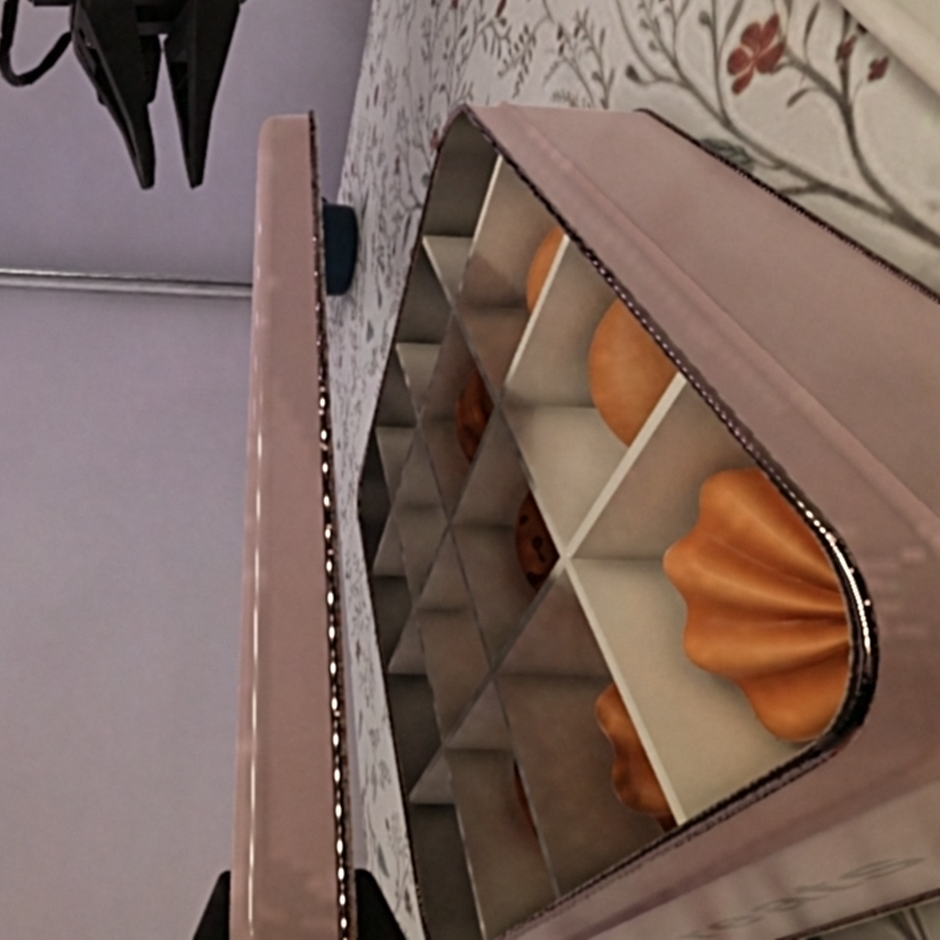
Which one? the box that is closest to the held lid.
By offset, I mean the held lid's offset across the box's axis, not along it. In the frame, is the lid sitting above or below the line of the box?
Below
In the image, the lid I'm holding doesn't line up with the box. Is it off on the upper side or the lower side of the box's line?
lower
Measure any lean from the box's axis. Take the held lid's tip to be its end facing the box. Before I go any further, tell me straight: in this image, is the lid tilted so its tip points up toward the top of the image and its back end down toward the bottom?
Yes
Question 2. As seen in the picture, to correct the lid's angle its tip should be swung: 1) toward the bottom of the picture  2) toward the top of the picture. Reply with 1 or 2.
1
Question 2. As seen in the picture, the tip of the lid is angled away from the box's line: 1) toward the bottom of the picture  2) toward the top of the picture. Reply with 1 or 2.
2
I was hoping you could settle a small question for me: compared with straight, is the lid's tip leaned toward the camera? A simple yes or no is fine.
Yes
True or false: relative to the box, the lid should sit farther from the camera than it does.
False
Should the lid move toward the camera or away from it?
toward
